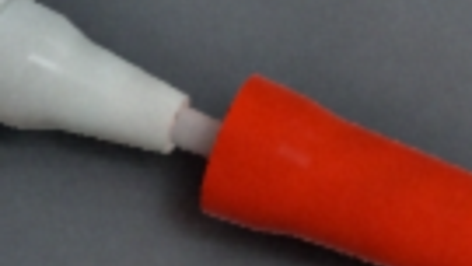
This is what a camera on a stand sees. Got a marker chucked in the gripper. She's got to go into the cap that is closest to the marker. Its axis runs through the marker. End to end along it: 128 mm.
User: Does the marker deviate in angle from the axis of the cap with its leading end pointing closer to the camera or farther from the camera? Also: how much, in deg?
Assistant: 0°
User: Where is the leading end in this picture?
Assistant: [226, 144]
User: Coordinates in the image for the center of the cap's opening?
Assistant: [229, 143]
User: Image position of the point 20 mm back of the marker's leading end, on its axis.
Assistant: [33, 68]
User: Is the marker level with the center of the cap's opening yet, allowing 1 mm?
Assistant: yes
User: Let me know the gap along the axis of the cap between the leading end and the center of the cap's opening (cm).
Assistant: 0.06 cm
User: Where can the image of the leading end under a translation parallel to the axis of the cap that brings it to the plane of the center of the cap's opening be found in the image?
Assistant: [232, 146]
